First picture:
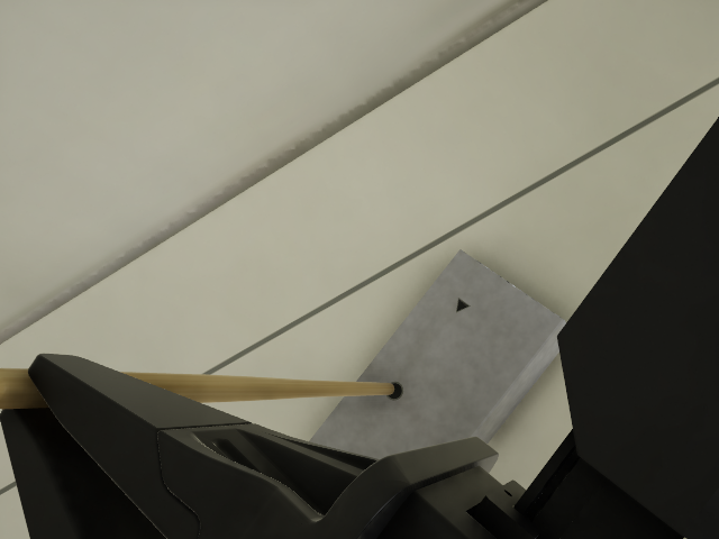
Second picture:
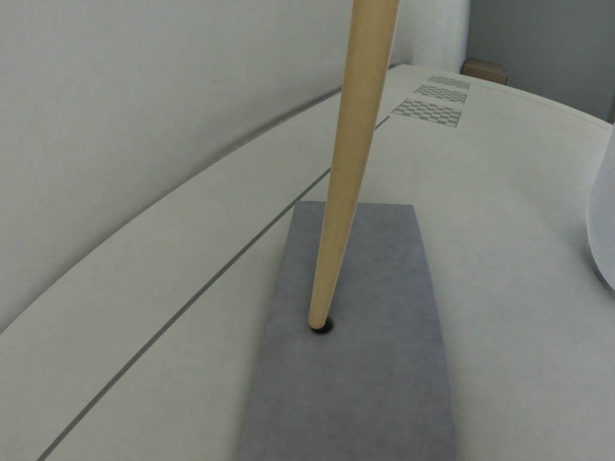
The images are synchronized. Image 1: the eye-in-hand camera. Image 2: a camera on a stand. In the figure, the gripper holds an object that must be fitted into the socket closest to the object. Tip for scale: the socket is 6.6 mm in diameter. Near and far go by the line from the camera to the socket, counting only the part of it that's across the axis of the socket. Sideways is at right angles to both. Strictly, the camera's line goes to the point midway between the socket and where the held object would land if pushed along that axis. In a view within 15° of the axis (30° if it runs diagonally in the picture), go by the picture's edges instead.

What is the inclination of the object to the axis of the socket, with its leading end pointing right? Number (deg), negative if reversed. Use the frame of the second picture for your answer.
-6.2
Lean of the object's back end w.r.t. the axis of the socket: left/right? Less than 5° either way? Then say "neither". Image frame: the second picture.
right
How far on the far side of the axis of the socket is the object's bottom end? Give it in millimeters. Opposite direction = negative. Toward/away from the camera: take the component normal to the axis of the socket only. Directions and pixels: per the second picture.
-0.4
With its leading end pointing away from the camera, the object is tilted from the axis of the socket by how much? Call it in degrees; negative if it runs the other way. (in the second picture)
8.4
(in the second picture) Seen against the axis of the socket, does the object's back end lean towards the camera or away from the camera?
towards
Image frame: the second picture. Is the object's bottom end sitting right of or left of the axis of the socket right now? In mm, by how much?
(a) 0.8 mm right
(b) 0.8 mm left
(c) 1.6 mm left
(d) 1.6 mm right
c
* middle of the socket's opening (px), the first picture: [394, 390]
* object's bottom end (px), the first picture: [389, 388]
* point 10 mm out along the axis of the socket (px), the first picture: [386, 386]
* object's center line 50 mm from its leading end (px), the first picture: [342, 388]
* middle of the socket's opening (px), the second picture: [321, 324]
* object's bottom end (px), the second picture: [316, 322]
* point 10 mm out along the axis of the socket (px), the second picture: [321, 305]
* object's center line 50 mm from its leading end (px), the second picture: [343, 193]
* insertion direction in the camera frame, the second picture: [0.04, 0.77, 0.64]
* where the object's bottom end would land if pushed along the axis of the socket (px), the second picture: [316, 326]
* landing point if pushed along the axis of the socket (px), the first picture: [391, 389]
